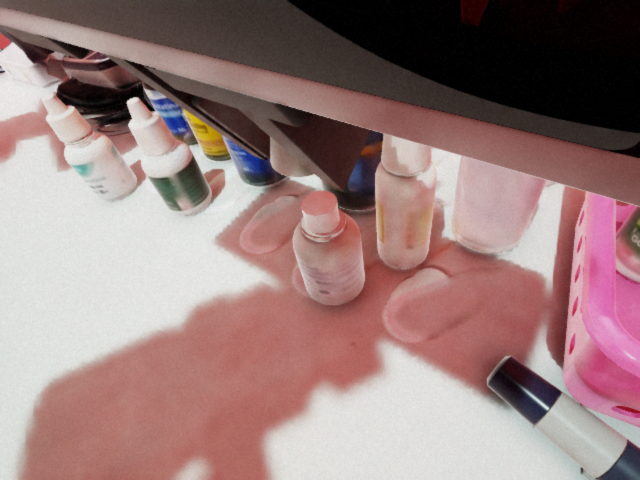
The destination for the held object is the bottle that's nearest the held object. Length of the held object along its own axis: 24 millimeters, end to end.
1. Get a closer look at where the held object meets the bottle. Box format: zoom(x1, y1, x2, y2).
zoom(220, 110, 370, 260)
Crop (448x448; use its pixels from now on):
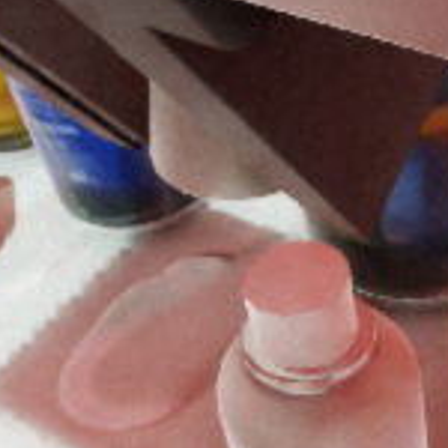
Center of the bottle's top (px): (295, 276)
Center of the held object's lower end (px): (240, 151)
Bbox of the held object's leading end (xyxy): [152, 105, 329, 203]
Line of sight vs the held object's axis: 58°
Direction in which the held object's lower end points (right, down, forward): [0.04, 0.70, 0.71]
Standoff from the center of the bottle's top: 24 mm
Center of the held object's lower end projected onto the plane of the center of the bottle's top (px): (277, 304)
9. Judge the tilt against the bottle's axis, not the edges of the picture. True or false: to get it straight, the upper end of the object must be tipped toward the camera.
True
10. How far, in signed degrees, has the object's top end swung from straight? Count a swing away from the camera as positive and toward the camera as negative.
+3°
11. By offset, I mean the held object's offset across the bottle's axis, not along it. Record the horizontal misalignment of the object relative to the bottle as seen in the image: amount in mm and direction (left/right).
3 mm left
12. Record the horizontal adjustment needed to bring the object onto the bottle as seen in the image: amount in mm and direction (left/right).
3 mm right
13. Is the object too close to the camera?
Yes.
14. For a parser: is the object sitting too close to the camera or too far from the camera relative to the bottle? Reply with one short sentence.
It is too close to the camera.
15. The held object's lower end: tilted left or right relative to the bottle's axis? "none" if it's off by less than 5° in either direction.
Left
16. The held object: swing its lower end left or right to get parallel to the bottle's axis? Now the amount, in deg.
Right, 7°
